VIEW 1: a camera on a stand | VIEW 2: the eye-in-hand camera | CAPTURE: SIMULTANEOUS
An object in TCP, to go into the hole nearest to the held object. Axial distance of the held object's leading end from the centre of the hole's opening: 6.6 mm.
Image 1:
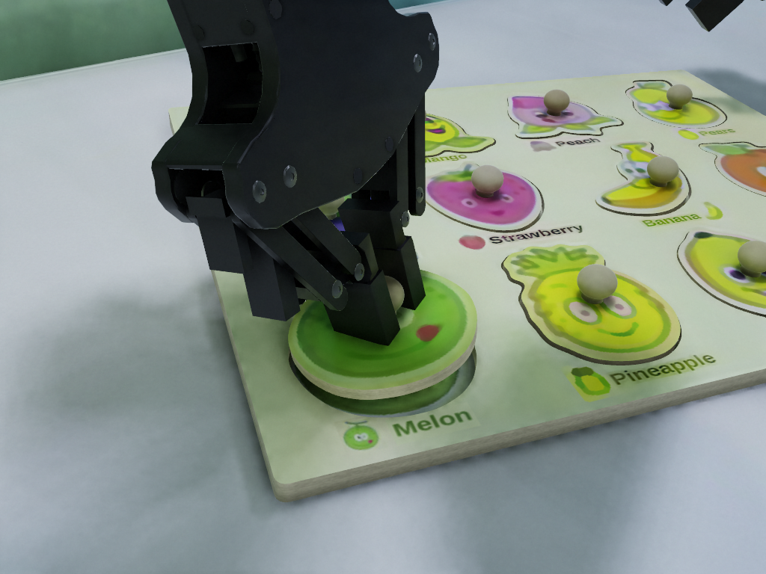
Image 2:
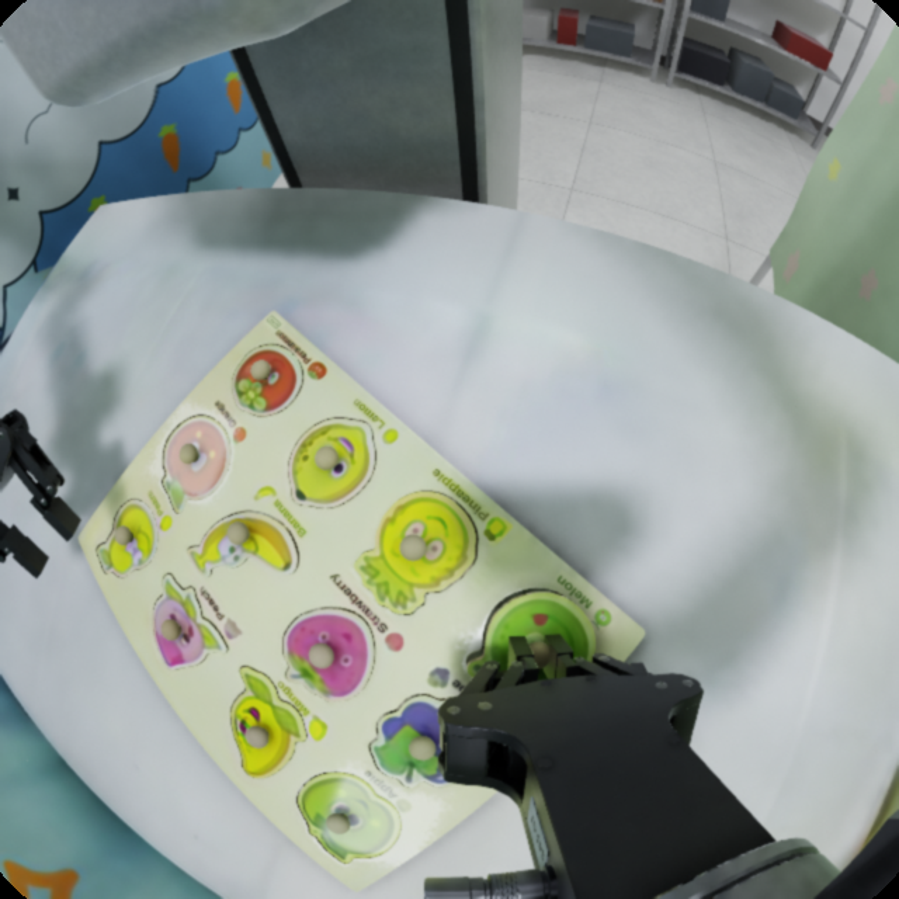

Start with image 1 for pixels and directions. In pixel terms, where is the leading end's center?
[374, 319]
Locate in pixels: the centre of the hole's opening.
[375, 337]
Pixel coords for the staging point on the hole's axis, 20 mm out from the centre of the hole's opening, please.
[380, 284]
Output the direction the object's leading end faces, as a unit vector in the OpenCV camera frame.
[0.10, 0.77, 0.63]
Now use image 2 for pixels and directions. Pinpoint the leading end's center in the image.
[531, 656]
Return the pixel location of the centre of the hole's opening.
[530, 652]
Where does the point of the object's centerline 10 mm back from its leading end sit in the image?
[536, 662]
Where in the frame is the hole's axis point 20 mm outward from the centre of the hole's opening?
[534, 659]
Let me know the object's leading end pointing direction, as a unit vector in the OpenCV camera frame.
[-0.03, 0.19, 0.98]
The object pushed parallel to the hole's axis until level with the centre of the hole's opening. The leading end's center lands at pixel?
[530, 654]
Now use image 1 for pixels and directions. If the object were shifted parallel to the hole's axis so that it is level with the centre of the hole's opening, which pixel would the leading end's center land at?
[373, 336]
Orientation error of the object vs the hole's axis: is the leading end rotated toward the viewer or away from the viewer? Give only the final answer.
away
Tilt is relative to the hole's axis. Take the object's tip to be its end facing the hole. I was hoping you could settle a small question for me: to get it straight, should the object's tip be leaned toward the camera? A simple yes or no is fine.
Yes
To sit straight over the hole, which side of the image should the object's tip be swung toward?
Left
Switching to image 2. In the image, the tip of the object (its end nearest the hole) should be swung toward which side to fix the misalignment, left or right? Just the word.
right
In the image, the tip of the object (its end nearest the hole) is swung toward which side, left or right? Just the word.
left
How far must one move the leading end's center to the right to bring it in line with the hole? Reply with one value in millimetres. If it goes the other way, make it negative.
0.0
